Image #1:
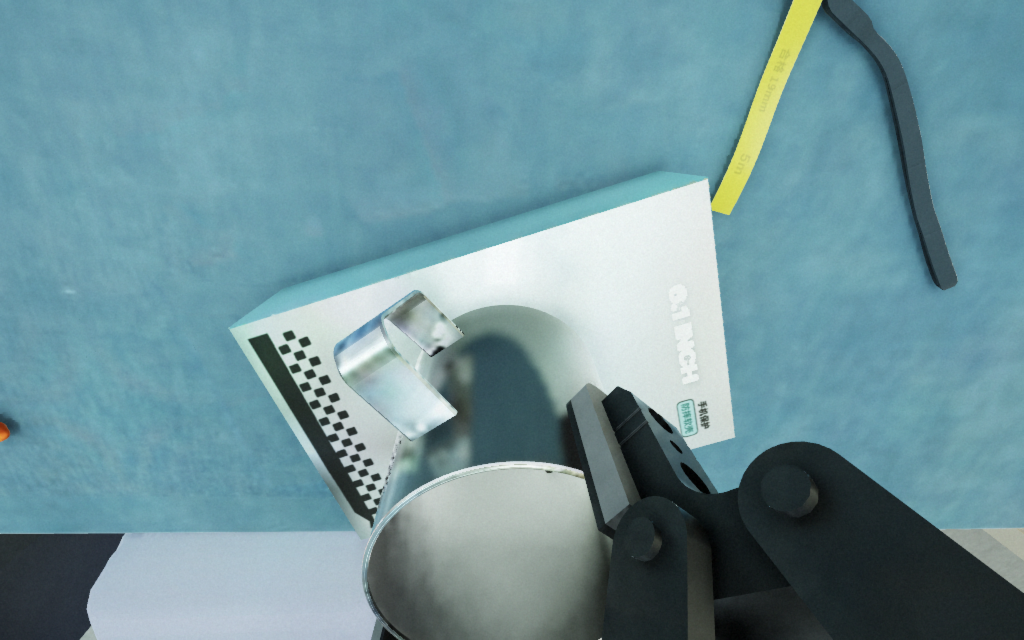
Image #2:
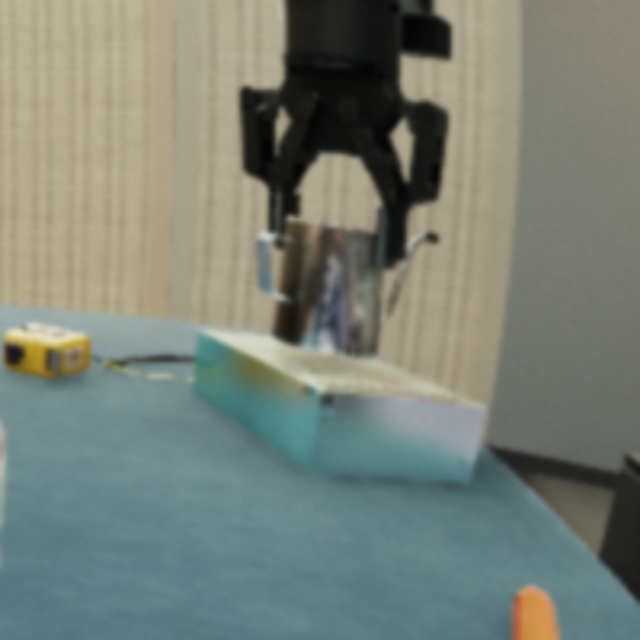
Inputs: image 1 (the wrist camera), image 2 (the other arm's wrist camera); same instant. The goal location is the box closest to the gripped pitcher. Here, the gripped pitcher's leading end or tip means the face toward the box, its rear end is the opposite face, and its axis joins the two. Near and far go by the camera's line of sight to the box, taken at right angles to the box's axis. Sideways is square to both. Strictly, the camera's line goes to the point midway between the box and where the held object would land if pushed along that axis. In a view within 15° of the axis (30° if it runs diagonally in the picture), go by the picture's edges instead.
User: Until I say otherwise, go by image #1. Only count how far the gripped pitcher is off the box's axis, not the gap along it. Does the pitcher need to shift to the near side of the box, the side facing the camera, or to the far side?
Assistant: far

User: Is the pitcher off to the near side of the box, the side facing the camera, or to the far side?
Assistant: near

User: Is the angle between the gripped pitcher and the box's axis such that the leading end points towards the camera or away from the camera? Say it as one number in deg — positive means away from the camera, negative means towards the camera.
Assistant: 0

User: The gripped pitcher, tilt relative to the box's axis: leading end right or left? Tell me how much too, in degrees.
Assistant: Right, 1 degree

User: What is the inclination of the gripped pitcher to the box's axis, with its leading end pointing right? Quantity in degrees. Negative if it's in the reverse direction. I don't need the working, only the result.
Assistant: 1
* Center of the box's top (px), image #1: (506, 388)
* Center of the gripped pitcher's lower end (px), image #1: (505, 387)
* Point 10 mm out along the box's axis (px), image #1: (507, 402)
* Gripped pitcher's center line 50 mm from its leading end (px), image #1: (510, 482)
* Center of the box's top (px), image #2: (332, 362)
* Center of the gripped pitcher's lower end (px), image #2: (324, 346)
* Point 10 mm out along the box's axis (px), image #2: (334, 347)
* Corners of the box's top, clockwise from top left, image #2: (197, 329), (339, 342), (487, 408), (322, 391)
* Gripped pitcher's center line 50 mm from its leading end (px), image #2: (332, 269)
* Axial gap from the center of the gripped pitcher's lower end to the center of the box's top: 9.9 mm
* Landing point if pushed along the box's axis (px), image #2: (322, 361)
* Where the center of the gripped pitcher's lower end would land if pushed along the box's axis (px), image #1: (504, 374)

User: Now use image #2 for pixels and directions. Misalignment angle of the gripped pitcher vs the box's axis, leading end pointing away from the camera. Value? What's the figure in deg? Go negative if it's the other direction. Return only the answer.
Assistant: 1
